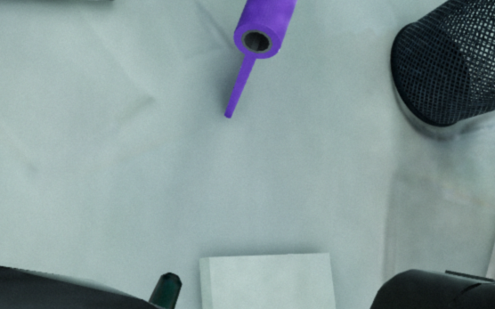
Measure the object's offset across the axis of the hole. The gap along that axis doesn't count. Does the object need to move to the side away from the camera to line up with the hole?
Yes
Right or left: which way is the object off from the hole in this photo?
It's off to the right.
